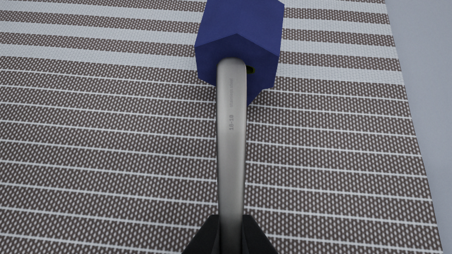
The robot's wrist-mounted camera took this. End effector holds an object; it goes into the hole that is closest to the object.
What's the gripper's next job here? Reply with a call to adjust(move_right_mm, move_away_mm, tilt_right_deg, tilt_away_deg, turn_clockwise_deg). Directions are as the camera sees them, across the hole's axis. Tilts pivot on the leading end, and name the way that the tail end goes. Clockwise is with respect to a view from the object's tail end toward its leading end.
adjust(2.8, 6.9, -9, -5, 0)
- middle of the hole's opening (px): (235, 68)
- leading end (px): (231, 57)
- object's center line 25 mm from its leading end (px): (231, 106)
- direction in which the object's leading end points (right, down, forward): [0.01, -0.90, 0.43]
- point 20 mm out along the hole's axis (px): (229, 102)

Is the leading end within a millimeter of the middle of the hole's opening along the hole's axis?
yes
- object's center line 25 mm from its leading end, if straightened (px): (222, 102)
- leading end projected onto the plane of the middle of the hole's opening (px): (231, 57)
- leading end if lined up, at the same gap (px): (235, 68)
